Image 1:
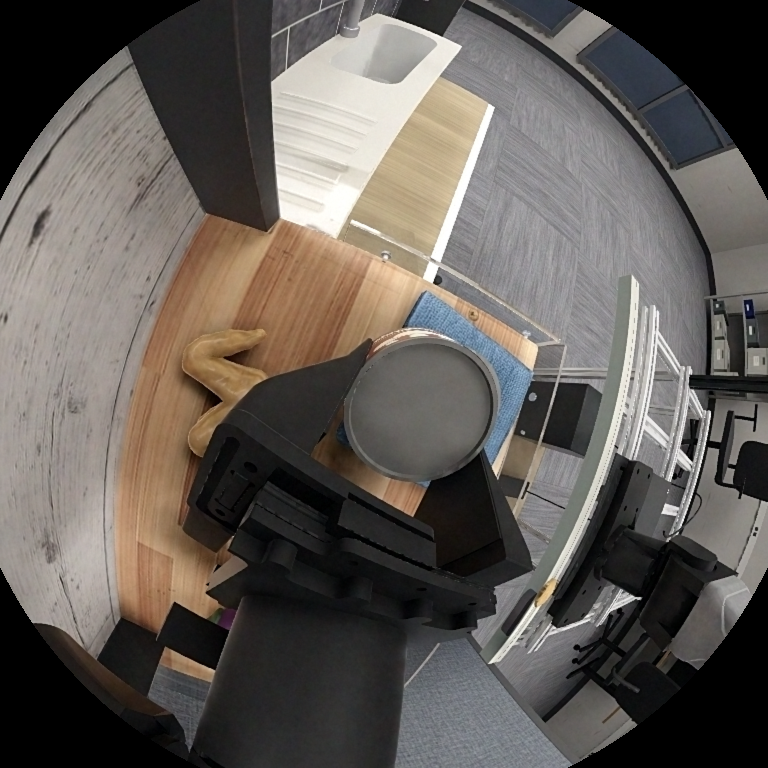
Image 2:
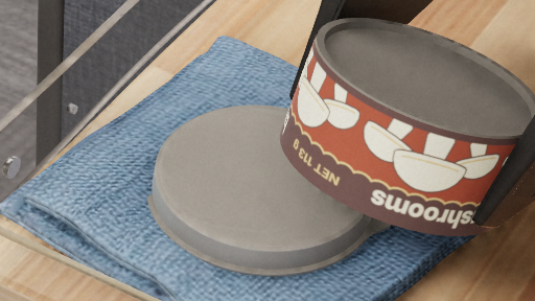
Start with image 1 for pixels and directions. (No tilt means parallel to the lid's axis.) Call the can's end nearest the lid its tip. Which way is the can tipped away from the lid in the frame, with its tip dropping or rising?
rising
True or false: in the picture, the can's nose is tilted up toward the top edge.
True
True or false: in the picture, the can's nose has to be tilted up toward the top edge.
False
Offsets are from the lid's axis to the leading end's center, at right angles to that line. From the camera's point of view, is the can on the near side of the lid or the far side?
The near side.
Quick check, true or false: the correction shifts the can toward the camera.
False
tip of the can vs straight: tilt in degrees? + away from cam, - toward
+8.6°
